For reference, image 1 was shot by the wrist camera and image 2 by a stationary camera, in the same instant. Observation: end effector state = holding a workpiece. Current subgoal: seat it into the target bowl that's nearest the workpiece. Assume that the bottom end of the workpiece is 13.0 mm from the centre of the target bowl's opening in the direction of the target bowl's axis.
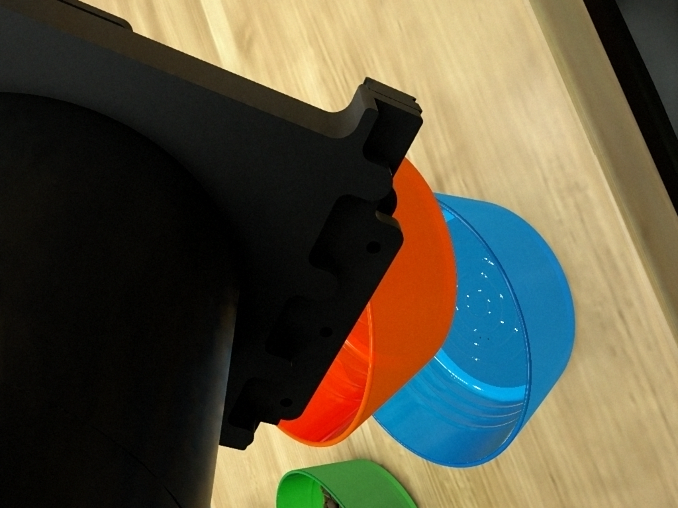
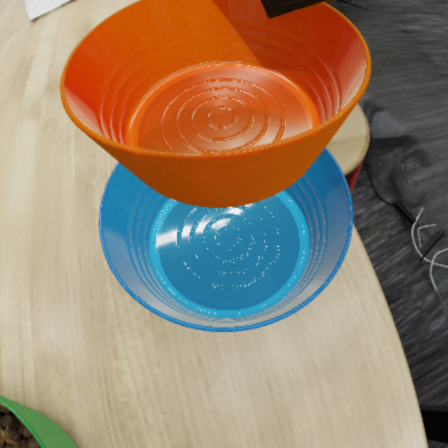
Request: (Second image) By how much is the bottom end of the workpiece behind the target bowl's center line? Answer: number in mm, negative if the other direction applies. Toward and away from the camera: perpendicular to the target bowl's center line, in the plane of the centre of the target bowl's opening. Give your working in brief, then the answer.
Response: The second image: leading end at (222, 122), target bowl at (223, 197)
The first image: leading end at (370, 256), target bowl at (408, 329)
Let g be the gap along the axis, d the offset away from the second image's camera, and s the offset to the right in the second image
s ≈ 2.8 mm
In the second image it looks 35.9 mm out along the axis: 0.53 g + 0.85 d - 0.02 s = 35.9
In the first image it looks 3.4 mm out along the axis: 0.78 g - 0.15 d - 0.61 s = 3.4
Solving: g = 13.1 mm, d = 34.1 mm
Answer: 34.1
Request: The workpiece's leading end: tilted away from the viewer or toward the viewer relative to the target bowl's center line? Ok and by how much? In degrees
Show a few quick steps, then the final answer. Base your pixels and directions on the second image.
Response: If it were straight, the workpiece would be seen about 45° from end-on
It's seen about 44° from end-on
Its back end leans 45 - 44 = 1° toward the viewer, so its leading end points away from the viewer
Answer: Away, 1°
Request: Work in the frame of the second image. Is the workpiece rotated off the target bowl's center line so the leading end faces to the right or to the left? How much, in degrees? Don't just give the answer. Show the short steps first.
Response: Leading end at (222, 122)
30 mm back along its center line: (215, 73)
If it were straight, that would be at (216, 72)
The difference has a component of 0.6 px to the left
At about 2.42 px/mm, that's 0.6 / 2.42 = 0.2 mm
Its back end leans asin(0.2 / 30) = 0° that way
Answer: 0°
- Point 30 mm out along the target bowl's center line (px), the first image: (352, 350)
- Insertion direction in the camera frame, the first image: [0.80, -0.21, 0.57]
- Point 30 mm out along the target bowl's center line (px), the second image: (218, 155)
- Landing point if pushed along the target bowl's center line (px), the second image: (223, 140)
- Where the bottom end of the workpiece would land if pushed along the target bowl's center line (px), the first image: (394, 249)
